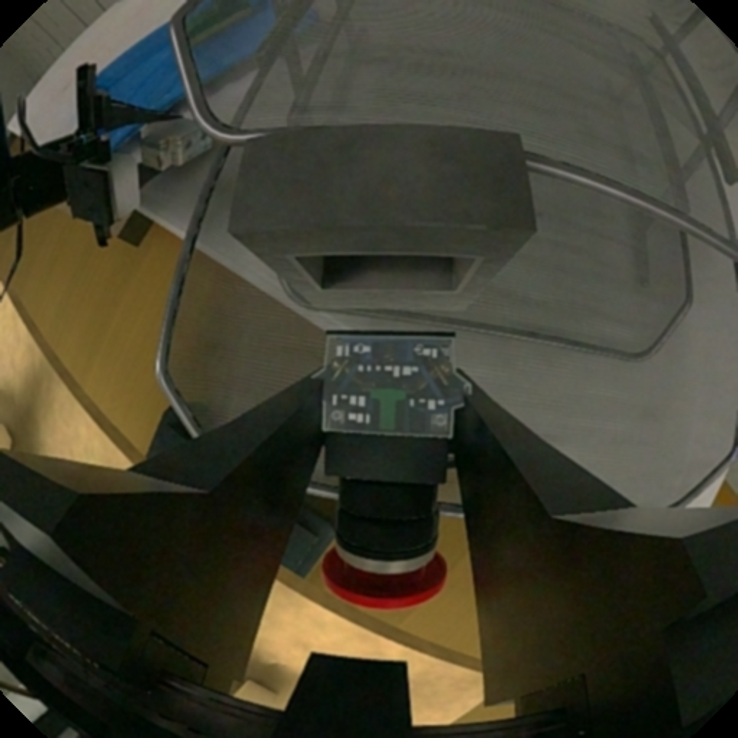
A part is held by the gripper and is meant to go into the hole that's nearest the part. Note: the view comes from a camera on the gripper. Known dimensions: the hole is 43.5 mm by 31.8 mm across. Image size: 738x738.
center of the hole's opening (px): (386, 274)
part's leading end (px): (395, 337)
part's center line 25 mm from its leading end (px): (391, 427)
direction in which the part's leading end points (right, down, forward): [0.04, -1.00, 0.03]
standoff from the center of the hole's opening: 17.3 mm
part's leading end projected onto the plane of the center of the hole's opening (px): (396, 278)
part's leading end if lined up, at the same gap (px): (384, 336)
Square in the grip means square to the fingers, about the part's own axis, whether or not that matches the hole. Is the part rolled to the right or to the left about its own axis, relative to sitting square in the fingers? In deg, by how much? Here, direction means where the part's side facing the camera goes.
6 degrees left
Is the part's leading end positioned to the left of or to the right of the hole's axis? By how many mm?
2.8 mm right
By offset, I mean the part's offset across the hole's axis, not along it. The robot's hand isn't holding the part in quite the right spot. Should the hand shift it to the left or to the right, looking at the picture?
It should shift it to the left.
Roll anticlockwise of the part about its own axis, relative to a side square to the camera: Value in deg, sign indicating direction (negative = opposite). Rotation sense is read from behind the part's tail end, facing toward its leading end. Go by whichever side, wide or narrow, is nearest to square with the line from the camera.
6
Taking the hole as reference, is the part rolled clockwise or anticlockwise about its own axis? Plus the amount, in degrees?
5 degrees anticlockwise
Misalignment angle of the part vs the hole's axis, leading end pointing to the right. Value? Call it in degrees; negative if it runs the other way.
0
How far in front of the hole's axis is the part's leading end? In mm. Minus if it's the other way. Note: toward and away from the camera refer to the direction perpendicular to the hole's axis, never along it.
-3.2
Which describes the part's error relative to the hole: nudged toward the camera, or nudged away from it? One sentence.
It's nudged away from the camera.
